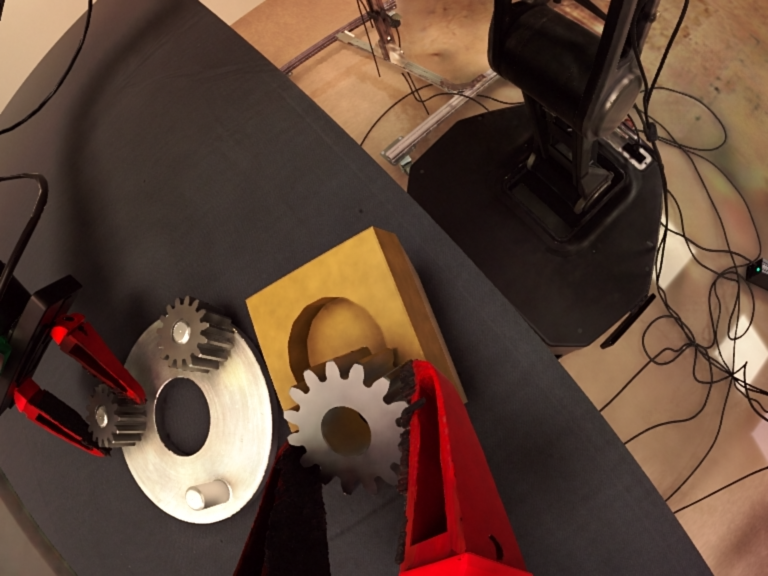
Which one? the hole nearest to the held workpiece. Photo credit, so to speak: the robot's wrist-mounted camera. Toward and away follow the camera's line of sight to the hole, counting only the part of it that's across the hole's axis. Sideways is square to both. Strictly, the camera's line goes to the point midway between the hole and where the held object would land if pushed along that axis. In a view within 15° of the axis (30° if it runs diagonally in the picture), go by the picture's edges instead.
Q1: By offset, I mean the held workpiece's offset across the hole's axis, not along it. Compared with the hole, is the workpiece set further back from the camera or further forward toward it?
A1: Further forward

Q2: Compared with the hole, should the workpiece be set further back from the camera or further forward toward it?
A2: Further back

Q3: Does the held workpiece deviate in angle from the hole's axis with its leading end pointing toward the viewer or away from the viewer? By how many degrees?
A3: Away, 3.8°

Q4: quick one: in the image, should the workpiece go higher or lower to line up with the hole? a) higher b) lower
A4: a

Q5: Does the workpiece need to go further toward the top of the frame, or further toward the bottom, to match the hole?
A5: Further toward the top

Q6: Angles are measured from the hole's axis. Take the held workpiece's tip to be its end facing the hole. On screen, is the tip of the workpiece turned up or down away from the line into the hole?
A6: up

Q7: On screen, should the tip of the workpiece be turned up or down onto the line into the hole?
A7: down
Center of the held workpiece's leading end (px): (377,406)
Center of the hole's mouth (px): (334,355)
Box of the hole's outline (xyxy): [288, 296, 388, 412]
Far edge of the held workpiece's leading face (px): (328,424)
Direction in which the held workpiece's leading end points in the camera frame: [0.34, -0.01, 0.94]
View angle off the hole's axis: 33.4°
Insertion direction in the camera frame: [0.42, 0.01, 0.91]
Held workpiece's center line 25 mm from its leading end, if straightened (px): (339,429)
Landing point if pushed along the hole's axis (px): (383,403)
